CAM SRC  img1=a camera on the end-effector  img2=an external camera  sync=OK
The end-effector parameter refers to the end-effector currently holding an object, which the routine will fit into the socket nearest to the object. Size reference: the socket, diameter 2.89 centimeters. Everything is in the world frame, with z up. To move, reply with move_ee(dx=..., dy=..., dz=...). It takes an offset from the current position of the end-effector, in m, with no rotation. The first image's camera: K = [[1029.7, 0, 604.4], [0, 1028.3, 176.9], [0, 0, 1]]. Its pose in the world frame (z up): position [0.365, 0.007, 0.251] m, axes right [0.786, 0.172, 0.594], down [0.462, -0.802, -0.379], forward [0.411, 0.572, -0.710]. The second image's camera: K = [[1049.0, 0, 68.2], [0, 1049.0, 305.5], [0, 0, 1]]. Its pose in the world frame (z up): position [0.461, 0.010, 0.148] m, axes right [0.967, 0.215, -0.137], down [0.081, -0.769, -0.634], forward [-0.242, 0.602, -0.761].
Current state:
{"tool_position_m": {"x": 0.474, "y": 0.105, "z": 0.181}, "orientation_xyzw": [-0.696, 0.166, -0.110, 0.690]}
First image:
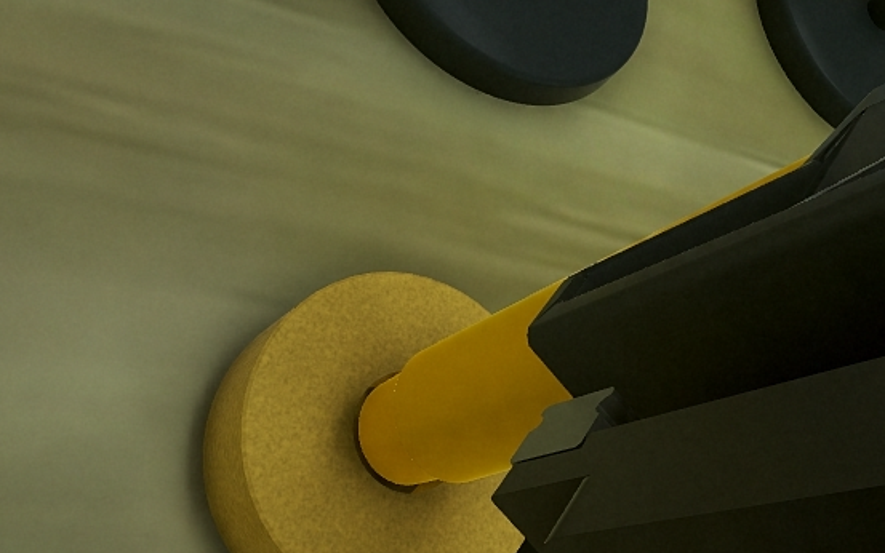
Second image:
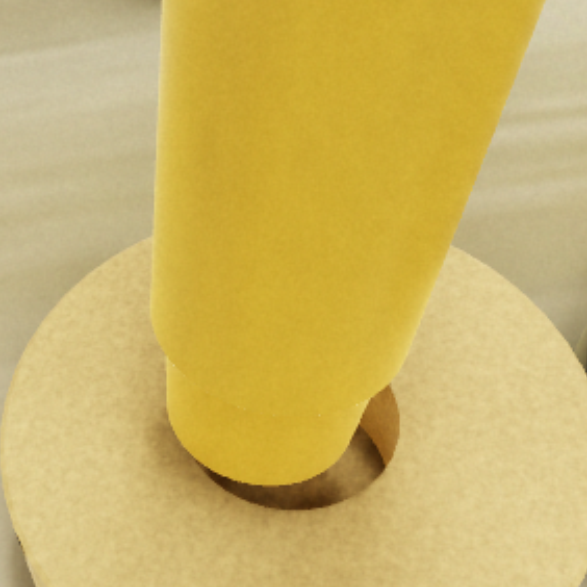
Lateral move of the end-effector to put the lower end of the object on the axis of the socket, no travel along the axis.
move_ee(dx=0.004, dy=0.003, dz=0.000)
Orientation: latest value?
[-0.696, 0.166, -0.110, 0.690]
